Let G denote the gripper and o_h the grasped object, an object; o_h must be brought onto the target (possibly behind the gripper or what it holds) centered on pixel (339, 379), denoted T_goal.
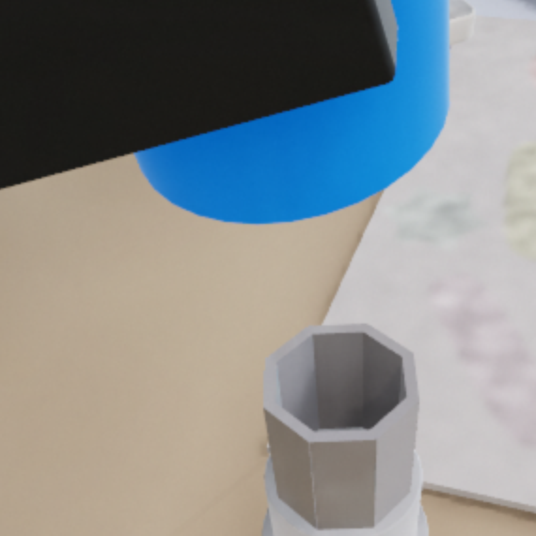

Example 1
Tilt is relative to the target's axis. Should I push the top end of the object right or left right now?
Right
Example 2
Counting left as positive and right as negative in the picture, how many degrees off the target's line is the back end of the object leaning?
7°
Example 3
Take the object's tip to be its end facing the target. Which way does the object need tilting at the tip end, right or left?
Left
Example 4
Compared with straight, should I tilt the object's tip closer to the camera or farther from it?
Closer to the camera.
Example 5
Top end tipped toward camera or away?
toward
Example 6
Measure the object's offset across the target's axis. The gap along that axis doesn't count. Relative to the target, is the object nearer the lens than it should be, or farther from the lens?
Nearer
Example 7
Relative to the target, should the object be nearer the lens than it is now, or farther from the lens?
Farther
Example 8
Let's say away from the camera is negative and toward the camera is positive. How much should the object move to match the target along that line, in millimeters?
-3 mm
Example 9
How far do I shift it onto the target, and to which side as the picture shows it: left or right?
3 mm to the right
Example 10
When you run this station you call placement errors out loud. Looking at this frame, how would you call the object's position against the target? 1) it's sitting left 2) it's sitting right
1
